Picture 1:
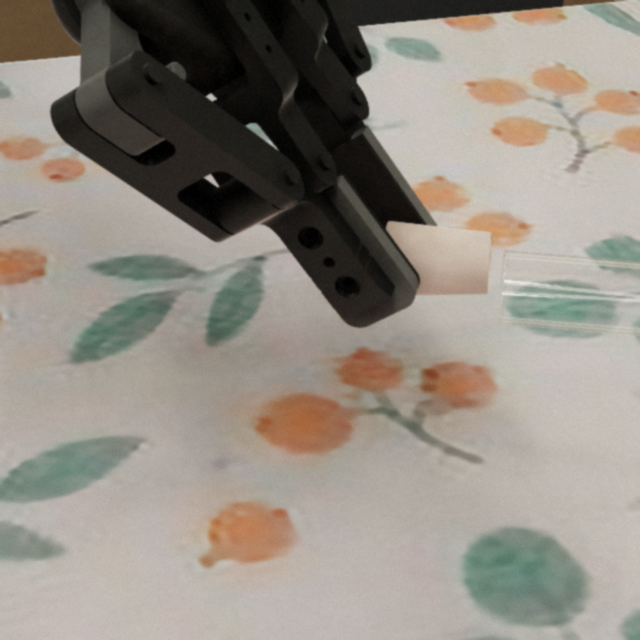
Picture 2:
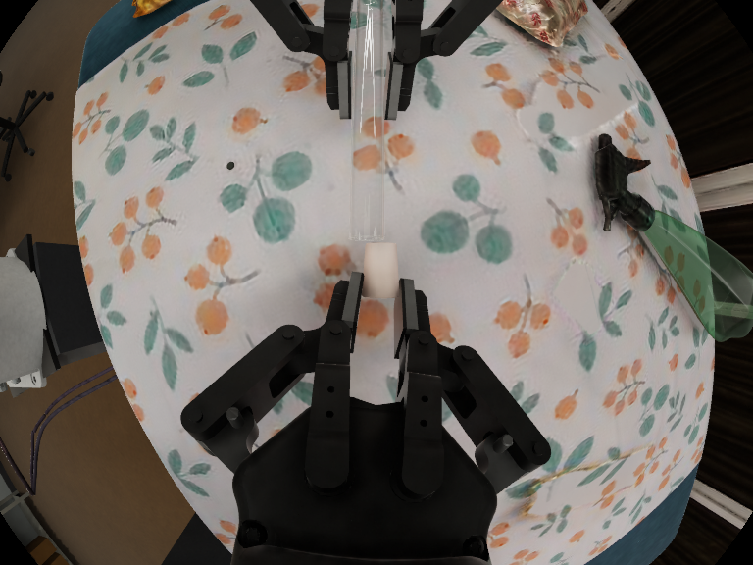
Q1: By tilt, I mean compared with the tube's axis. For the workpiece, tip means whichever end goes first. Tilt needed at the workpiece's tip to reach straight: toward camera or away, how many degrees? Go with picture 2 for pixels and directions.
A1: Away, 2°
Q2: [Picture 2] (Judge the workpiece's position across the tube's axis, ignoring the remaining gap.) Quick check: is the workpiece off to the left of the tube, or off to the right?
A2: It's off to the right.
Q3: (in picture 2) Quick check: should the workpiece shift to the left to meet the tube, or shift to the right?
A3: It should shift to the left.
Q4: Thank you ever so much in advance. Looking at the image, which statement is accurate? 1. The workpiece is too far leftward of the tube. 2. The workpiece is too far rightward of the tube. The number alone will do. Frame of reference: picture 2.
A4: 2
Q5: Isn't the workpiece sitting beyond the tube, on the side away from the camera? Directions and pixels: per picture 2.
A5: No
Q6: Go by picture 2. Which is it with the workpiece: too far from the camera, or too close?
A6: Too close to the camera, 11 mm.
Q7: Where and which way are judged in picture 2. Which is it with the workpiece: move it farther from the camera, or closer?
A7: Move it farther from the camera, 11 mm.
